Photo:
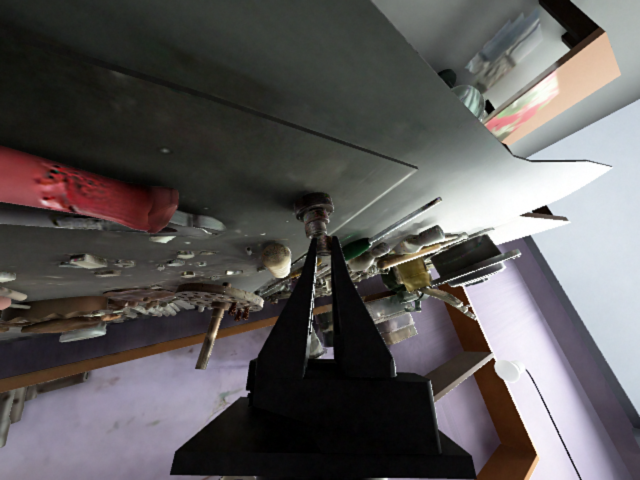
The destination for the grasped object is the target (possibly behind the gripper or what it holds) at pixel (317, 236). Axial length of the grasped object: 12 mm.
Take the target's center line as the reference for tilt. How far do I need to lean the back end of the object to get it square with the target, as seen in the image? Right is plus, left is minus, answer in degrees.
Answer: 14°
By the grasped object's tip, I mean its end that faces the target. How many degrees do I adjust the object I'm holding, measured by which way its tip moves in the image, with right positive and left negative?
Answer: -14°
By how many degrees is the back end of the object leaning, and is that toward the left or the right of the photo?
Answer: 14°, toward the left.
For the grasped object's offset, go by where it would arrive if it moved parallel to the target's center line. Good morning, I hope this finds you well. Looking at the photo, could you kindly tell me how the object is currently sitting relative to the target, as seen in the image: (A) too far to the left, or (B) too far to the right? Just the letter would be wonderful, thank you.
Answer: B
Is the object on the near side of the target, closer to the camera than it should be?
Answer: Yes
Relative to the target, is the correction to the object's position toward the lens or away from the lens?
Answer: Away from the lens
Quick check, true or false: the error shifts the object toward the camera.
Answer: True
